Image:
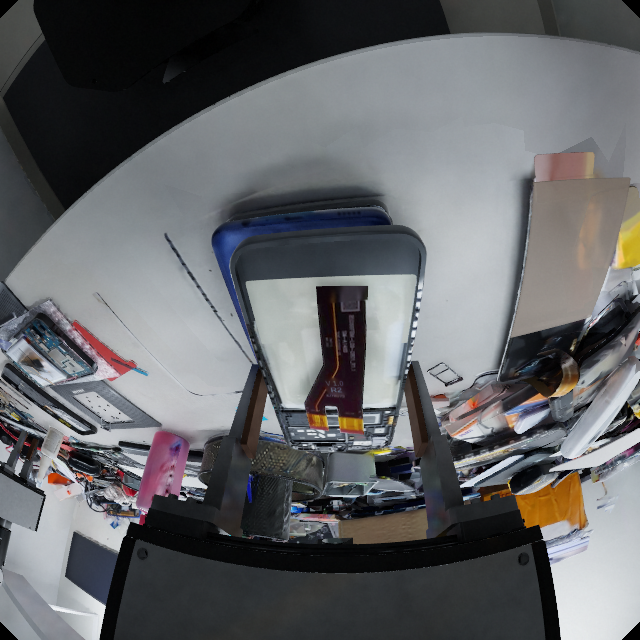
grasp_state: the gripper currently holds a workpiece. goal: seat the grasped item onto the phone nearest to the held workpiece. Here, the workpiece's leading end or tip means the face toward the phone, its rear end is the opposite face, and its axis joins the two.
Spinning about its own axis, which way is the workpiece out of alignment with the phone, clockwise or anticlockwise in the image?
It's out clockwise.
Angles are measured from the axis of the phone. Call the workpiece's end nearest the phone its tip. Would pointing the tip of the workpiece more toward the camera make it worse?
No
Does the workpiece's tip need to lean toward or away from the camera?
It needs to lean toward the camera.
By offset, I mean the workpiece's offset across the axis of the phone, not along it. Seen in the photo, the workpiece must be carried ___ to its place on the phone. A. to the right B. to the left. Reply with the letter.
B
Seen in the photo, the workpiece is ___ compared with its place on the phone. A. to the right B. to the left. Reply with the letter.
A
